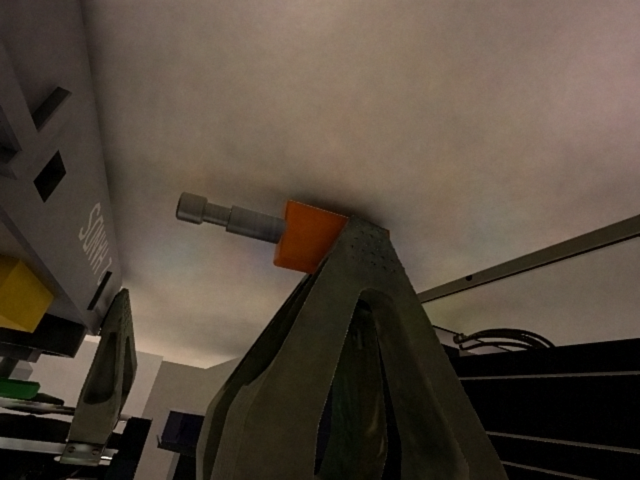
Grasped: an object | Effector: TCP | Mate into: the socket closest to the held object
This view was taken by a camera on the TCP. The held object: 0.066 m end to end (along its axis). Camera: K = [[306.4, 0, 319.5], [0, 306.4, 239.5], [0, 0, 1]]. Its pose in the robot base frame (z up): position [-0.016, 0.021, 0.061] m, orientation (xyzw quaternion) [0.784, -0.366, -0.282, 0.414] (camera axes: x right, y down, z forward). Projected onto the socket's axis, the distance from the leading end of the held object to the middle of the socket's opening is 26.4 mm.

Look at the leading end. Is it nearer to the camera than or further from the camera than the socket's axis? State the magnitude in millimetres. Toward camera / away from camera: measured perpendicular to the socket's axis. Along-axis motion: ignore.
Further, 3.9 mm
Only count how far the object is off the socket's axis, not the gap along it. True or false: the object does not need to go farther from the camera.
True
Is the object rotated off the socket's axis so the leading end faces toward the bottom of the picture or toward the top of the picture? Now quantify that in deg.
Down, 5.5°
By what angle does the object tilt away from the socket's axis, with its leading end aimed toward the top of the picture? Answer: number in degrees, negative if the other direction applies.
-5.5
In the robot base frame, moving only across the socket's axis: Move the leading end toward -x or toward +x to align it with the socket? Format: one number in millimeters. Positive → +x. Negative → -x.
1.6
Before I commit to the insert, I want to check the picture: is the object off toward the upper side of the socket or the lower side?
It's off toward the upper side in the picture.
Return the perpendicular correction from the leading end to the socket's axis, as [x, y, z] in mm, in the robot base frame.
[1.6, 0.1, 5.4]
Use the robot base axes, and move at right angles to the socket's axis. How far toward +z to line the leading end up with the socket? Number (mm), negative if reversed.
5.4
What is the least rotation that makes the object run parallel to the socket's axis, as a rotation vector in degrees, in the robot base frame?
[-4, 0, -5]
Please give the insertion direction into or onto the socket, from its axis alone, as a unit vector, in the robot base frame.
[-0.12, 0.99, 0.01]
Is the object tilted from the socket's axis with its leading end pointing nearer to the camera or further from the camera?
Further
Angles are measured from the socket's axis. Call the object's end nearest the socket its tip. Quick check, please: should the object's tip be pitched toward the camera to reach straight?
Yes
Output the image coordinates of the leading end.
(179, 204)
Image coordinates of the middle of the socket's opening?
(50, 176)
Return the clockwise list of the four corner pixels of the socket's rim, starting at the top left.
(58, 149), (66, 172), (44, 203), (33, 181)
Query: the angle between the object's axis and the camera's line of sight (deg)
83.4°
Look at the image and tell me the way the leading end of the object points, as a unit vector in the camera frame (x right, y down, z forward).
[-0.92, -0.24, -0.32]
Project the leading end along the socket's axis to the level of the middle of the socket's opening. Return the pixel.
(65, 163)
